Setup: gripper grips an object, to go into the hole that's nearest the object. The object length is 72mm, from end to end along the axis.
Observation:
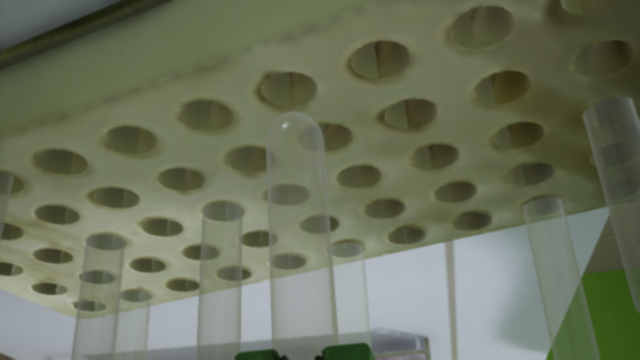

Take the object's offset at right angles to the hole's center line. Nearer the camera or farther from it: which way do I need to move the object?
Farther from it.

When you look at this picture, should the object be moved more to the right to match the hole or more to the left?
left
